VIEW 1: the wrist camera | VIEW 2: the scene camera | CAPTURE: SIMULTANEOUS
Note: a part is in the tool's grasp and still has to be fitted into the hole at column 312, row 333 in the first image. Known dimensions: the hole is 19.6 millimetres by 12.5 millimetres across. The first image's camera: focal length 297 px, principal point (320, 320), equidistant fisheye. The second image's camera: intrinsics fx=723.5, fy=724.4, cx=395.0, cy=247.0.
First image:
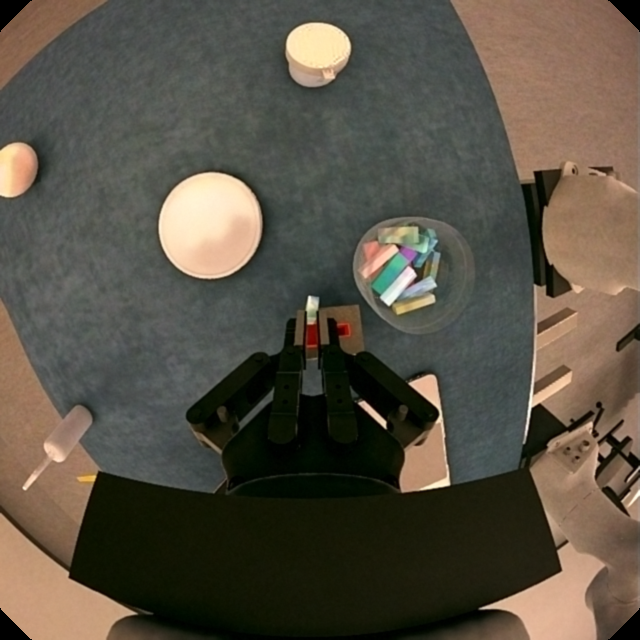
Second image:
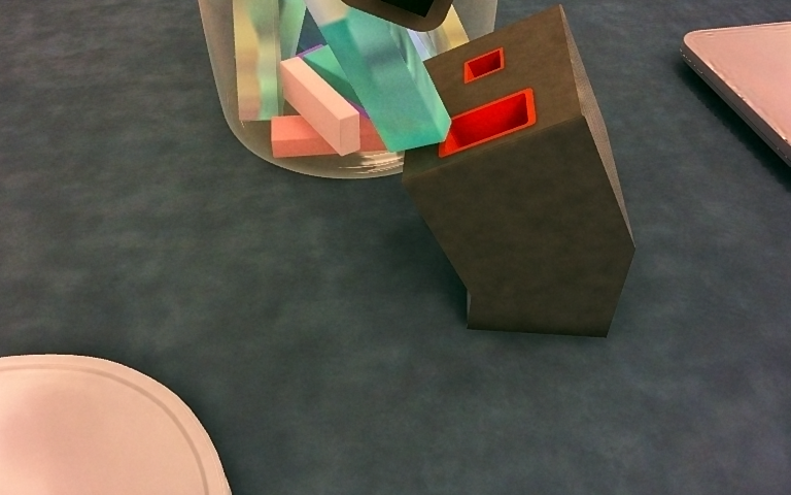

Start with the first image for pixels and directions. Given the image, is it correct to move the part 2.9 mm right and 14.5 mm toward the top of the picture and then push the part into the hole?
Not yet. That move goes the wrong way. Twist the part 12.2° counterclockwise, as seen from its back end. Shift the part 2.9 mm right and 14.5 mm toward the bottom of the picture. Then guide it straight in.
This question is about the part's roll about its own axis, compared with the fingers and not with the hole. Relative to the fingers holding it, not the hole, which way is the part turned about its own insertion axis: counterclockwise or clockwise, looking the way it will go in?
Clockwise
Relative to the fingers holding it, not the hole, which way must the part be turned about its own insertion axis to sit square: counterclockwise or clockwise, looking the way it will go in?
Counterclockwise
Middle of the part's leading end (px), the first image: (309, 315)
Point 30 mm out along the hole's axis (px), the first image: (314, 328)
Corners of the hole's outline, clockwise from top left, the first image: (304, 322), (318, 320), (321, 344), (306, 345)
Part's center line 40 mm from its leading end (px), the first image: (312, 307)
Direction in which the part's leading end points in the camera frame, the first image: [-0.09, 0.13, 0.99]
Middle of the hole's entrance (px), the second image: (485, 122)
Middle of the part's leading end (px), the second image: (420, 138)
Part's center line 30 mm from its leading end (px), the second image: (360, 24)
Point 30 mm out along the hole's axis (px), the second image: (429, 7)
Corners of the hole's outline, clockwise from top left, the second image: (446, 122), (525, 92), (528, 122), (445, 153)
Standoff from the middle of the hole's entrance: 2.9 mm
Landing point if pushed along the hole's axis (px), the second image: (426, 147)
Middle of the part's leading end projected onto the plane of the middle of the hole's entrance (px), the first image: (309, 315)
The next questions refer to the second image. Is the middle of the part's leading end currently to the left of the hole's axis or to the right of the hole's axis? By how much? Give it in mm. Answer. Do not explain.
Left, 14.5 mm
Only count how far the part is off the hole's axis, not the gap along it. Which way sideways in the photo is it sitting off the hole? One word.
left
